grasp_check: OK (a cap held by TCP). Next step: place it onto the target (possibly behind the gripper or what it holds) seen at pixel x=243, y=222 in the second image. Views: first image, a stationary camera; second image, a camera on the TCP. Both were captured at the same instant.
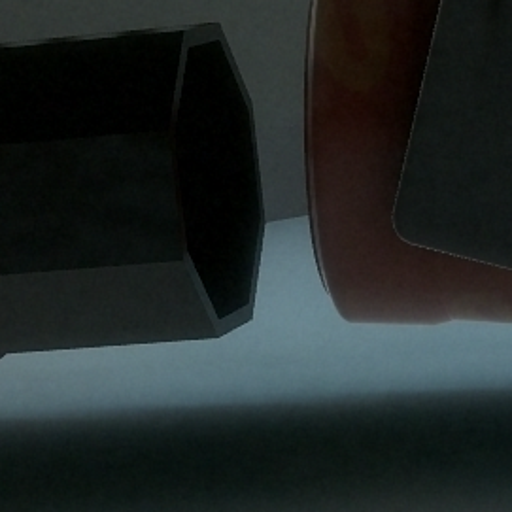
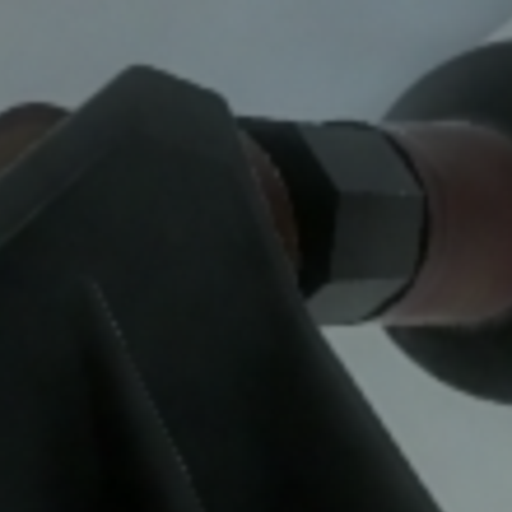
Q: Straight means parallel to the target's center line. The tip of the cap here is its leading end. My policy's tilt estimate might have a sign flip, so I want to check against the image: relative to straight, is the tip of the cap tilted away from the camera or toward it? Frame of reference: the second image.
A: The tip is tilted toward the camera.

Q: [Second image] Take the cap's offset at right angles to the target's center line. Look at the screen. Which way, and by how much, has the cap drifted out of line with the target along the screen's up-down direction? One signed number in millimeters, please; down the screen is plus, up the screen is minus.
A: +4 mm
